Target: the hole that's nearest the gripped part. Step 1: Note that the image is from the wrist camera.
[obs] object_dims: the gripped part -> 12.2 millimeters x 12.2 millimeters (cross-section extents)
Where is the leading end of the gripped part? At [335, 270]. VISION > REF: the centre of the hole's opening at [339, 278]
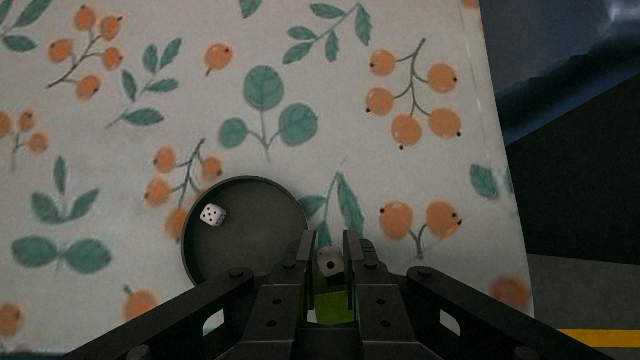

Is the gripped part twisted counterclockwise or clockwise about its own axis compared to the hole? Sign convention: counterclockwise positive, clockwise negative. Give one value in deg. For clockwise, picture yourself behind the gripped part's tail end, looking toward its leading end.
-1

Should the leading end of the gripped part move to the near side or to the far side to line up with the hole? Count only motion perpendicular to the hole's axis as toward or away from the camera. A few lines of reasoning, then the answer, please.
Leading end at [335, 270], hole at [339, 278]
Gap along the axis ≈ 3.8 mm
Pushed straight in, it lands at [336, 277]
Its miss has a component of 1.5 px to the far side
Scale that way ≈ 0.89 px/mm
Offset = 1.5 / 0.89 = 1.7 mm
Final answer: Near side

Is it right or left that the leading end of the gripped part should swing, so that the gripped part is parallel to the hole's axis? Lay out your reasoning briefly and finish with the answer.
Leading end at [335, 270]
10 mm back along its center line: [327, 253]
If it were straight, that would be at [332, 251]
The difference has a component of 5.1 px left
At about 1.97 px/mm, that's 5.1 / 1.97 = 2.6 mm
Its tail end leans asin(2.6 / 10) = 15° that way, so its leading end points right
Final answer: Left

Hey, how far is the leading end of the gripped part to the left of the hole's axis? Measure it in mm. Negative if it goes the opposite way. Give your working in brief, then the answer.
Leading end at [335, 270], hole at [339, 278]
Gap along the axis ≈ 3.8 mm
Pushed straight in, it lands at [336, 277]
Its miss has a component of 2.3 px left
Scale that way ≈ 1.96 px/mm
Offset = 2.3 / 1.96 = 1.2 mm
Final answer: 1.2

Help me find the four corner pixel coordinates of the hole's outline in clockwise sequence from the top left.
[325, 274], [351, 270], [354, 282], [325, 287]

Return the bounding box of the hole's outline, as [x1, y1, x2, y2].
[325, 270, 354, 287]

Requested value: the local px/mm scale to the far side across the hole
0.9

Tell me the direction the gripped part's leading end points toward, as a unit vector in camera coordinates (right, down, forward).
[0.41, 0.90, 0.13]

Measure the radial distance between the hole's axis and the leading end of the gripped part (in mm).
2.1 mm
